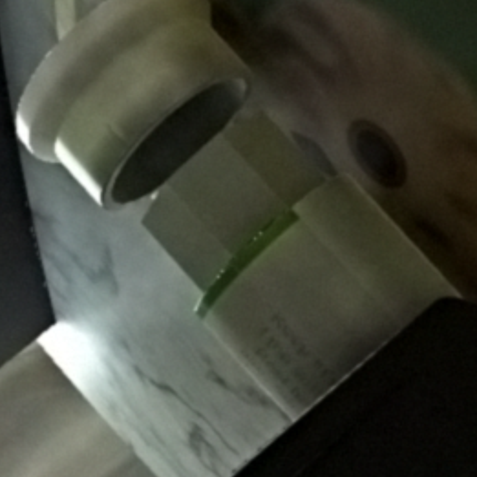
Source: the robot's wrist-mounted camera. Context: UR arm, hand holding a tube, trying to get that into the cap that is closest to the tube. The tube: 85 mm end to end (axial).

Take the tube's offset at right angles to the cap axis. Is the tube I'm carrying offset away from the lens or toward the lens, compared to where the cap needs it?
It's offset toward the lens.

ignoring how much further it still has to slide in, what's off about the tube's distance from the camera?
it's too close

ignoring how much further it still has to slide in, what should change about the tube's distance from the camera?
make it farther
